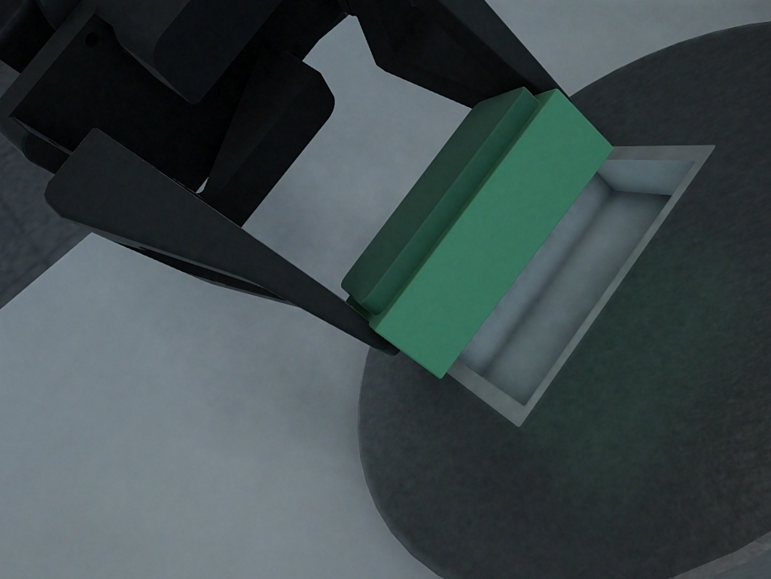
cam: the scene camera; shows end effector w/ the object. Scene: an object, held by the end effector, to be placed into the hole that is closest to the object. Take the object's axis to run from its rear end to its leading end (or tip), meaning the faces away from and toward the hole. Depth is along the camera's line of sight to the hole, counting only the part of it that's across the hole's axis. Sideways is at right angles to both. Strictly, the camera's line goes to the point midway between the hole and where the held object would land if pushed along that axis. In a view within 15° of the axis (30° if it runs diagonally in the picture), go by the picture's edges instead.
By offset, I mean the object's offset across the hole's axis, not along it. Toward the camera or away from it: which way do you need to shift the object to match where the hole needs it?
Toward
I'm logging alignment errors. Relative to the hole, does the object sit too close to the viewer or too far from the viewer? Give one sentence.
It sits too far from the viewer.
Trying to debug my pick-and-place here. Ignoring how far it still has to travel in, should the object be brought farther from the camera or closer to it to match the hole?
Closer
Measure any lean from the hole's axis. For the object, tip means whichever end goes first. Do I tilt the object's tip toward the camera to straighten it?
No.
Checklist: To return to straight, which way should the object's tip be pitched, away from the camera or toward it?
The tip should be pitched 7.2° away from the camera.
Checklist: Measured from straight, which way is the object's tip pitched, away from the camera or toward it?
The tip is pitched 7.2° toward the camera.
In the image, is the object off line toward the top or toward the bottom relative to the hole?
Toward the bottom
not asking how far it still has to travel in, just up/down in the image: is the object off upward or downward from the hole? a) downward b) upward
a
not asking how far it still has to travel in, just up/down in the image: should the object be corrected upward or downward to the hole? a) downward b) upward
b
